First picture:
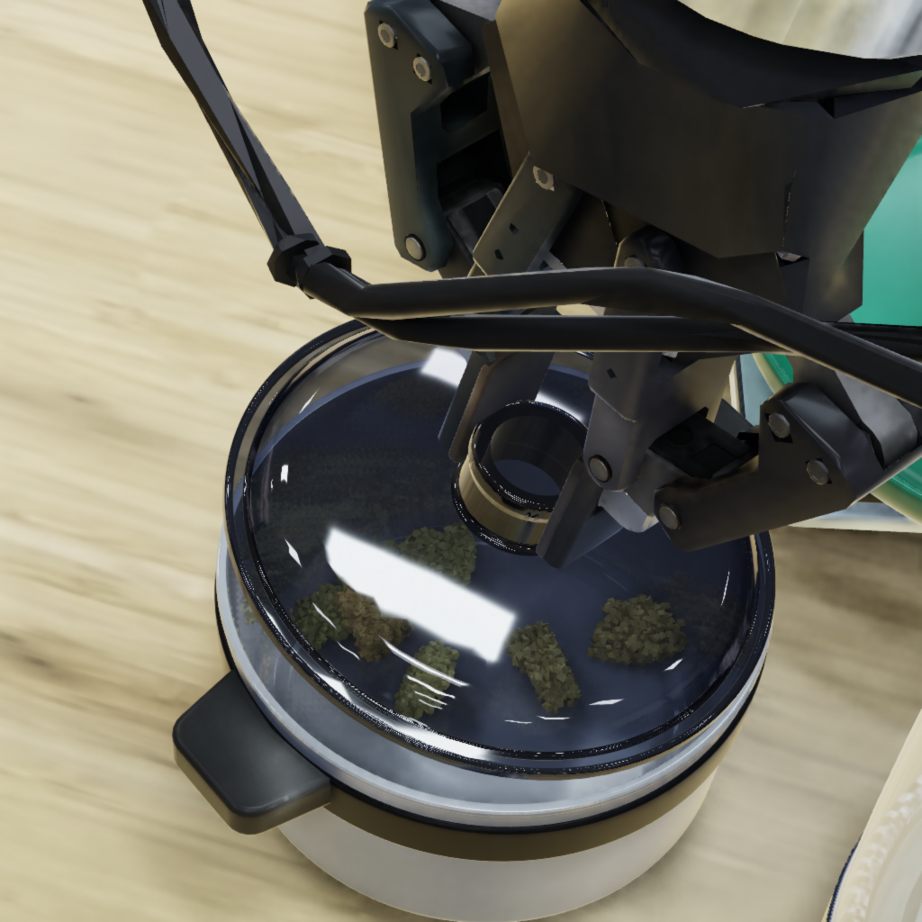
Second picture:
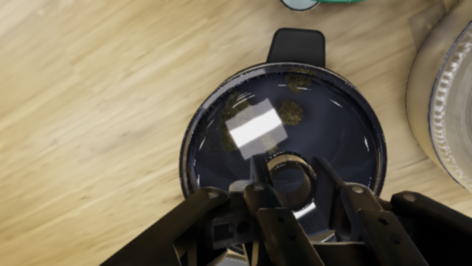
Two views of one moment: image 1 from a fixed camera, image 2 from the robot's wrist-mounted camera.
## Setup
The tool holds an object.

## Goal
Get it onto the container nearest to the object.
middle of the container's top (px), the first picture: (497, 567)
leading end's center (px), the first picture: (503, 529)
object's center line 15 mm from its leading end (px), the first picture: (522, 490)
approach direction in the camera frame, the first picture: [-0.07, 0.61, 0.79]
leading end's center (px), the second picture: (282, 169)
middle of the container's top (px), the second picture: (282, 160)
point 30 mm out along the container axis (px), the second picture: (283, 184)
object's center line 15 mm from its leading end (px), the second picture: (286, 178)
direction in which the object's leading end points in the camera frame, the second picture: [-0.01, -0.23, 0.97]
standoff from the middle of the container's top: 13.3 mm
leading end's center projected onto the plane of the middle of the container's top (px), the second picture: (282, 159)
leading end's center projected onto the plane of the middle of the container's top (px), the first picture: (498, 565)
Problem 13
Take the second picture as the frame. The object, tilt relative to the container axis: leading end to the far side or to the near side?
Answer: far side
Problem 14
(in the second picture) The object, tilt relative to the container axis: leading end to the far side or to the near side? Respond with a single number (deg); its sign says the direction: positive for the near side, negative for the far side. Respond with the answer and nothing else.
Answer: -7
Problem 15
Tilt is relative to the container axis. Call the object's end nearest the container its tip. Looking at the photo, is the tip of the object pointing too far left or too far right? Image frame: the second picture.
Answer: It's pointing too far left.
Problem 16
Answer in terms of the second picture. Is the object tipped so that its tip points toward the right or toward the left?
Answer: Its tip points toward the left.
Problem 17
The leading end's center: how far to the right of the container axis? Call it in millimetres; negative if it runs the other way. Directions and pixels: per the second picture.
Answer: -0.3
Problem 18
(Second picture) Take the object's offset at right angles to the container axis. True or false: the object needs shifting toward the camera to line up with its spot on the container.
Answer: False
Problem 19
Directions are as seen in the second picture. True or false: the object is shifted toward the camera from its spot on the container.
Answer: True
